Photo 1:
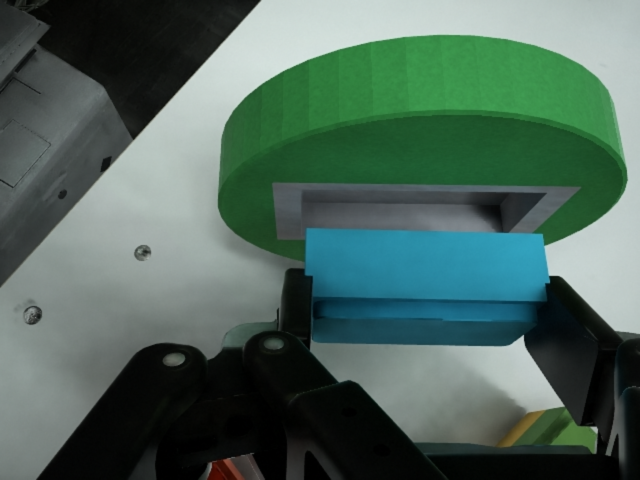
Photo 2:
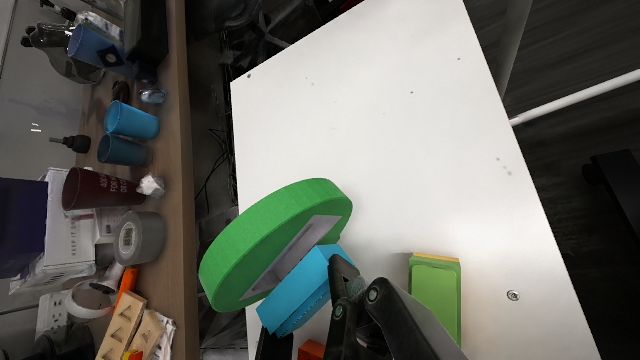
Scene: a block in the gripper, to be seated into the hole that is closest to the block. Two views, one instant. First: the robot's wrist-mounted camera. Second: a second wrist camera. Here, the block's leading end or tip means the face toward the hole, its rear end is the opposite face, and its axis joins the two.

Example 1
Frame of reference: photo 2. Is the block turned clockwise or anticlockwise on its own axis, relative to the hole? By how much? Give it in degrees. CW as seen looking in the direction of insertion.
0°

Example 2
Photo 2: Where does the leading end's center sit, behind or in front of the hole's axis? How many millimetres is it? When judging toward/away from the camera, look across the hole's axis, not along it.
in front, 4.5 mm

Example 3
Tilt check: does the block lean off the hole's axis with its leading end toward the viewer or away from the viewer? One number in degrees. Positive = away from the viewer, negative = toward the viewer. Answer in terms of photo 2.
3

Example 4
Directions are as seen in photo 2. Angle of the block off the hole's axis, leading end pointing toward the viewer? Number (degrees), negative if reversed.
-3

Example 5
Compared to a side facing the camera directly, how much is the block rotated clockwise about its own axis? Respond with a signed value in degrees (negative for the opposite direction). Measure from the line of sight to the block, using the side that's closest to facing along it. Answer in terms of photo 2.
-34

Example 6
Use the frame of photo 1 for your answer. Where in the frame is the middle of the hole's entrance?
(413, 216)

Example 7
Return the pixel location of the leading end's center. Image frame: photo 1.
(414, 253)

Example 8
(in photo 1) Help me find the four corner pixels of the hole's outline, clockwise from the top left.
(301, 189), (547, 192), (503, 237), (300, 235)

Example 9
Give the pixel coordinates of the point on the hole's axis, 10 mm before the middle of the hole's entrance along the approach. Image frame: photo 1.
(414, 246)

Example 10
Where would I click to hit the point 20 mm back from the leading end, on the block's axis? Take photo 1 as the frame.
(418, 319)

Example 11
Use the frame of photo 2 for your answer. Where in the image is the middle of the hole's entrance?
(293, 256)

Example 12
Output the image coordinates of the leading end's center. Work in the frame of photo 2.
(298, 275)

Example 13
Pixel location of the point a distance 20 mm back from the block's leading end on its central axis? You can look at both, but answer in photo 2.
(314, 301)

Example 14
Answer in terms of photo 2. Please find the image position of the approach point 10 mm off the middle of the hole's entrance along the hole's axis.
(301, 267)

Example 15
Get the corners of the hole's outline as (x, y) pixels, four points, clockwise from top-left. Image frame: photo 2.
(309, 223), (333, 223), (281, 280), (248, 292)

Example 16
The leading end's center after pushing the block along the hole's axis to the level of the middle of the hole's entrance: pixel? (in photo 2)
(287, 258)

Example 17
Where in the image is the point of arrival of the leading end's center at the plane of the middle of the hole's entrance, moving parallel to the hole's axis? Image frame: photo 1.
(411, 208)

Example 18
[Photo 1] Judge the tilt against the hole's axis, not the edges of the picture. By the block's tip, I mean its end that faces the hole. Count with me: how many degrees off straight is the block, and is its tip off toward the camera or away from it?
4 degrees, away from the camera.
